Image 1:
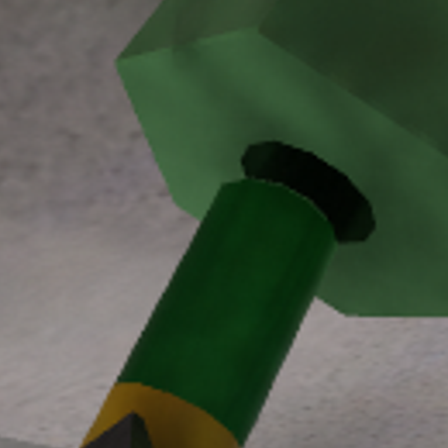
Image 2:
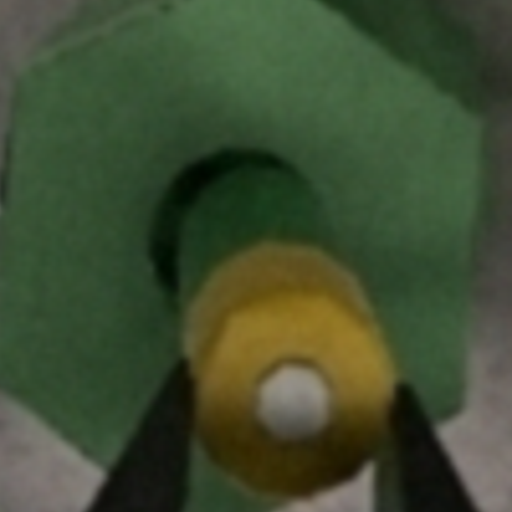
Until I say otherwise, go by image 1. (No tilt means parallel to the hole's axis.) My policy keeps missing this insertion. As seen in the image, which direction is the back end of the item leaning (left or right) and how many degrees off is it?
Right, 5 degrees
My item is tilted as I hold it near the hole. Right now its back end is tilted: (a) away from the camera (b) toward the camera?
b
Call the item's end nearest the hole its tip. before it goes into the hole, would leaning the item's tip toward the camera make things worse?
no
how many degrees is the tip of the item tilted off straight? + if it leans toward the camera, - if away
-4°
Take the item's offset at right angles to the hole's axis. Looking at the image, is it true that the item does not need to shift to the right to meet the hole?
No
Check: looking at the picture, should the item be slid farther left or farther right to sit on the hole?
Farther right
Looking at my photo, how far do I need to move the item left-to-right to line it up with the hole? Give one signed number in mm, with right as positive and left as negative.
+1.5 mm
